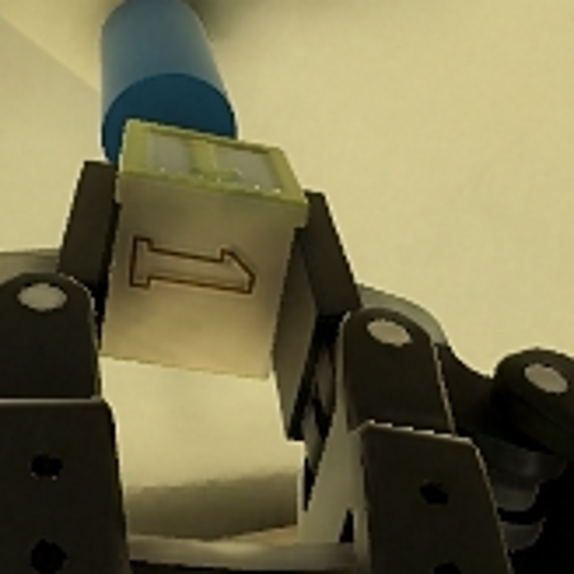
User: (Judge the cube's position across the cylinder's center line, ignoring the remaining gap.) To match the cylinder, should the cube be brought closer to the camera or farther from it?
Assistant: Closer
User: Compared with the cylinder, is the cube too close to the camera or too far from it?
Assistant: Too far
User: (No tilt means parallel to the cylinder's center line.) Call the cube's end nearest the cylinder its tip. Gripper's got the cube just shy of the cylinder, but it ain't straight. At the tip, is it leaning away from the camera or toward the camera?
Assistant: Away
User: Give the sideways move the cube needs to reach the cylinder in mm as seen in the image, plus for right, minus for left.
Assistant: -1.4 mm
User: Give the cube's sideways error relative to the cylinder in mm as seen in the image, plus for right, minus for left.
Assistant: +1.4 mm
